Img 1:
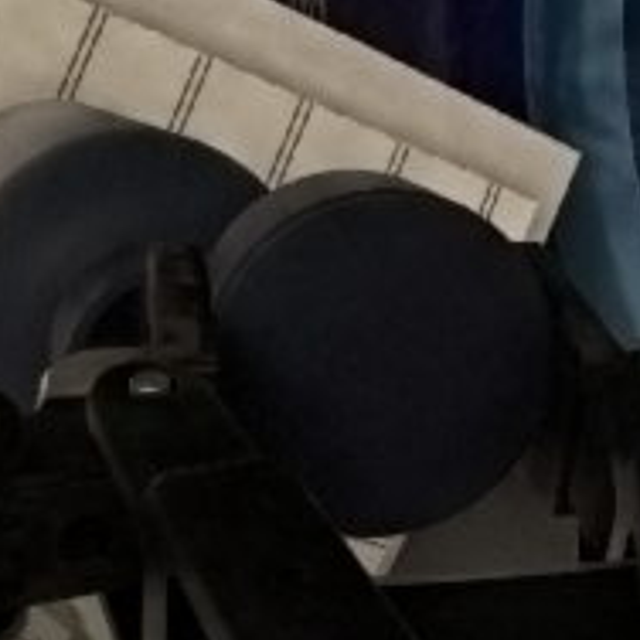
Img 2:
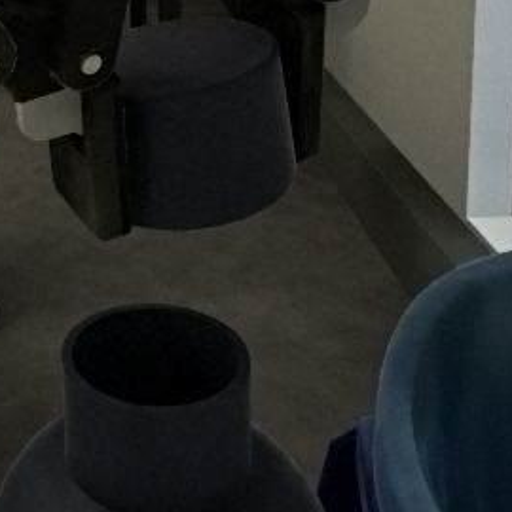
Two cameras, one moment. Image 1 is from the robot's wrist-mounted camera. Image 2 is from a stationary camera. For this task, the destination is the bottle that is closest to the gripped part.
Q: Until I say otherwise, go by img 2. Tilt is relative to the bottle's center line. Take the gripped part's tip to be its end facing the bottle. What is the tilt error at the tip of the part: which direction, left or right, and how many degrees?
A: Right, 9°

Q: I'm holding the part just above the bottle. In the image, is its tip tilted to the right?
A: Yes

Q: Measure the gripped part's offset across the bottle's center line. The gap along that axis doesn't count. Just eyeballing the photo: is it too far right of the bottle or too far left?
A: It's too far right.

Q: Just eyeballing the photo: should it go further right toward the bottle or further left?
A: It should go further left.

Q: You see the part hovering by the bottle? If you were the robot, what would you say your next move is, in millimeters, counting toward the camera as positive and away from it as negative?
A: +20.7 mm

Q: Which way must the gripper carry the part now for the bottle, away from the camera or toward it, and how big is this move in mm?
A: Toward the camera, 20.7 mm.

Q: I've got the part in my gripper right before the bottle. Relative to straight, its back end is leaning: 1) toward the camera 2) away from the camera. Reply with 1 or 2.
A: 1
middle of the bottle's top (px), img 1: [179, 376]
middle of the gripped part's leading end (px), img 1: [346, 322]
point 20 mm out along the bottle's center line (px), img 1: [207, 410]
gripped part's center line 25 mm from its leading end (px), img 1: [378, 364]
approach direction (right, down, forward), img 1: [-0.16, 0.00, 0.99]
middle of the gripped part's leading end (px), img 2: [192, 178]
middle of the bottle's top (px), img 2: [154, 353]
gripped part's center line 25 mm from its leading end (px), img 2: [173, 68]
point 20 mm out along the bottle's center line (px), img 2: [152, 258]
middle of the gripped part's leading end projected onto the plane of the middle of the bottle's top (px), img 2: [194, 298]
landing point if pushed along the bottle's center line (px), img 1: [290, 287]

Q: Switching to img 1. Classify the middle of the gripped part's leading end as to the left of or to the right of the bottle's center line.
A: right
